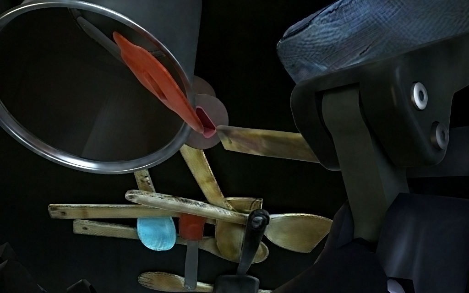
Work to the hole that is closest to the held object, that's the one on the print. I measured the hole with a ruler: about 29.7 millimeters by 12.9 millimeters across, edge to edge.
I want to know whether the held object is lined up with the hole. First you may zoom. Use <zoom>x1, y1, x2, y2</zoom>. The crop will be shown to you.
<zoom>180, 70, 290, 180</zoom>
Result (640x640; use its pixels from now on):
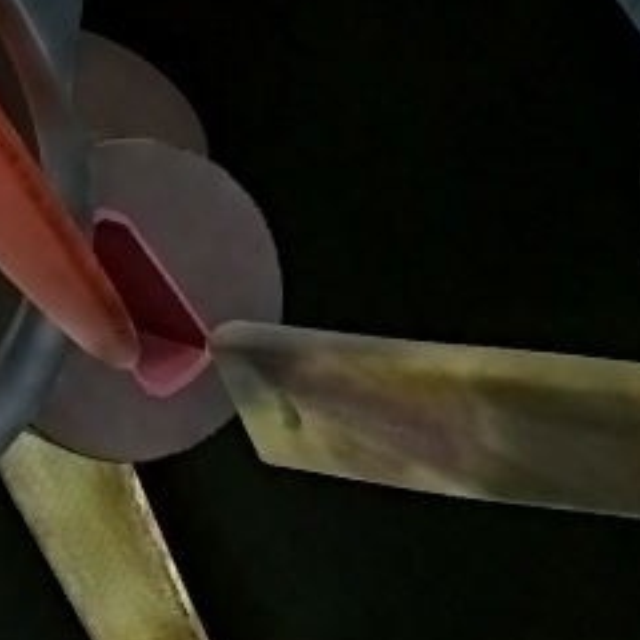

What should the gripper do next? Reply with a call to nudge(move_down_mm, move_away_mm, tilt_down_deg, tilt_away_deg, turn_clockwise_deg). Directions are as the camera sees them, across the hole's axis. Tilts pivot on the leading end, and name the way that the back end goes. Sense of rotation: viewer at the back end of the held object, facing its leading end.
nudge(-8.8, -13.5, 5, 1, -11)
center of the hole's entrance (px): (135, 302)
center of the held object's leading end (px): (246, 391)
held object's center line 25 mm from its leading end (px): (314, 399)
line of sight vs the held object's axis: 24.1°
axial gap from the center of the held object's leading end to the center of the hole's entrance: 22 mm
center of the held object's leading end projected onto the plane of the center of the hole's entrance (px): (192, 374)
